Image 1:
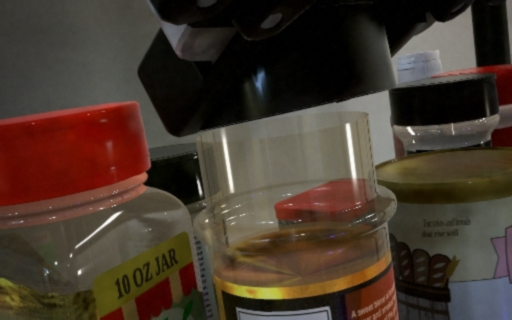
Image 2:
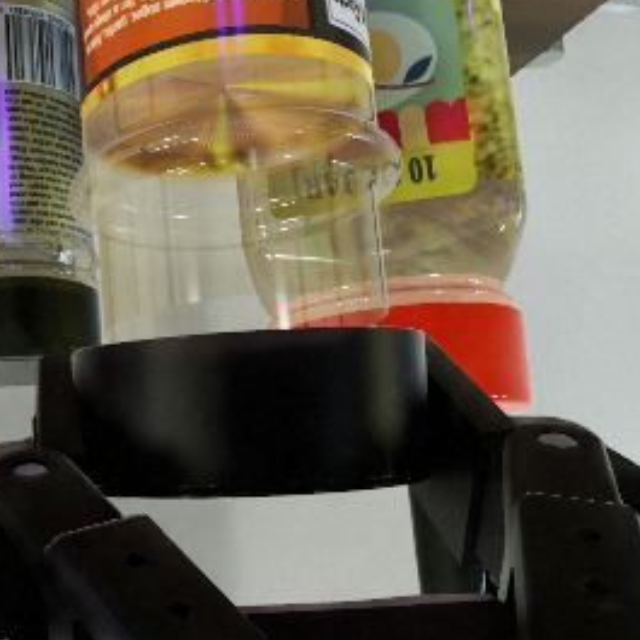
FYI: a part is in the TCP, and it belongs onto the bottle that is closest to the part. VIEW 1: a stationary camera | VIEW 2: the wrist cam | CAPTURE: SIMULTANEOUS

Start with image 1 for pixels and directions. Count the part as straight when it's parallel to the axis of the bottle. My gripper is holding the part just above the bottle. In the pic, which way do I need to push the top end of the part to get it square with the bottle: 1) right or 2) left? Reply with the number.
1

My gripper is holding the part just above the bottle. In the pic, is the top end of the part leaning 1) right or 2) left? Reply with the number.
2

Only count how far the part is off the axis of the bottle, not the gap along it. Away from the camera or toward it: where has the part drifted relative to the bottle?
Toward it

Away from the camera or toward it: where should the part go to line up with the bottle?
Away from it

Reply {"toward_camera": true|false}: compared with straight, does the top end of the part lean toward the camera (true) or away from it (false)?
{"toward_camera": false}

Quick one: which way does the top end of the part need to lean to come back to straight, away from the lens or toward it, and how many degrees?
Toward the lens, 5°

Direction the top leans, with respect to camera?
Away from the camera.

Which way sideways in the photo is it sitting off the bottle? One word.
right
